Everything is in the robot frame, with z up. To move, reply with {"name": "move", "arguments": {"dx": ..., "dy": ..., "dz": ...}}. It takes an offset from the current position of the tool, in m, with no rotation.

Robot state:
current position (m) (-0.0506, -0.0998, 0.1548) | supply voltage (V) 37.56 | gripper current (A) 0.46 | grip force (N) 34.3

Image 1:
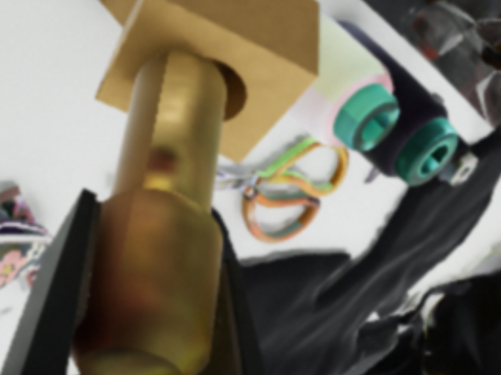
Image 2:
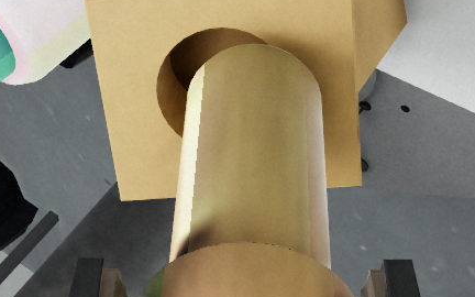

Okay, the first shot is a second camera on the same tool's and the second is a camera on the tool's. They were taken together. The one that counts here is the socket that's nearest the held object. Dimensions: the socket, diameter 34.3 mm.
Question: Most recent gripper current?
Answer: 0.46 A
